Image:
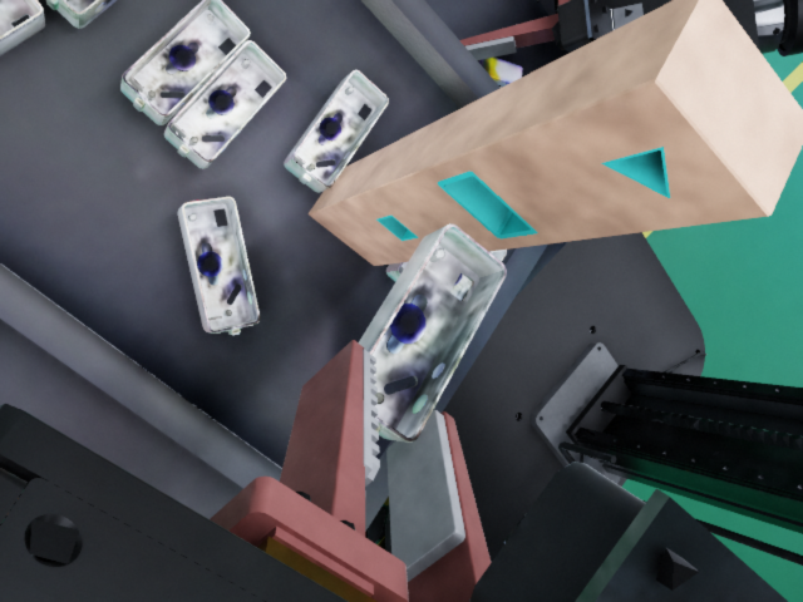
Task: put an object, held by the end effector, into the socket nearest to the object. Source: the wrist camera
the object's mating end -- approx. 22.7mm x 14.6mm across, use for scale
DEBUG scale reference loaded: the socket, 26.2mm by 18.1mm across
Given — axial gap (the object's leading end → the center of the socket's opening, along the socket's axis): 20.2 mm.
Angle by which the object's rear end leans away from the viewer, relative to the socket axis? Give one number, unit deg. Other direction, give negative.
-5

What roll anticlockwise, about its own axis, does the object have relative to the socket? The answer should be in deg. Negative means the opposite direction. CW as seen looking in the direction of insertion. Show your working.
Across its leading end, its midline runs from [443, 225] to [495, 267]
Matched to the socket, that would run from [445, 225] to [492, 268]
So it's rolled about 7° anticlockwise
Answer: 7

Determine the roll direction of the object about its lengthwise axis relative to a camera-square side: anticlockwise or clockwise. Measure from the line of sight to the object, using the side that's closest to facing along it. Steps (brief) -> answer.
Across its leading end, its midline runs from [443, 225] to [495, 267]
Square to the camera, that would run from [439, 229] to [499, 264]
So it's rolled about 19° clockwise
Answer: Clockwise

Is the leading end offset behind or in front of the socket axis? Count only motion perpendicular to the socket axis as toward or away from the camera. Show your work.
Leading end at [469, 247], socket at [486, 207]
Gap along the axis ≈ 20.2 mm
Pushed straight in, it lands at [502, 192]
Its miss has a component of 21.5 px toward the viewer
Scale that way ≈ 1.52 px/mm
Offset = 21.5 / 1.52 = 14.1 mm
Answer: In front

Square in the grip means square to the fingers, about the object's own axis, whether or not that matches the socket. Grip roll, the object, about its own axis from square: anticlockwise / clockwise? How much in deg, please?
Anticlockwise, 7°

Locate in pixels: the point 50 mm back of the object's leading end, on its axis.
[382, 396]

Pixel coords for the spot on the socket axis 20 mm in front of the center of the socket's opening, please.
[455, 258]

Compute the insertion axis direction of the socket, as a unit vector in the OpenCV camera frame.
[0.50, -0.82, 0.26]

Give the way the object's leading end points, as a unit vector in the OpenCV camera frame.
[0.49, -0.80, 0.34]

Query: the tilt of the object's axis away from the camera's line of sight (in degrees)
63°

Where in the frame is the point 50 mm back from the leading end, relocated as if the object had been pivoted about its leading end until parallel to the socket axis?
[379, 398]

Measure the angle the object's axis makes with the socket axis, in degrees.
5°
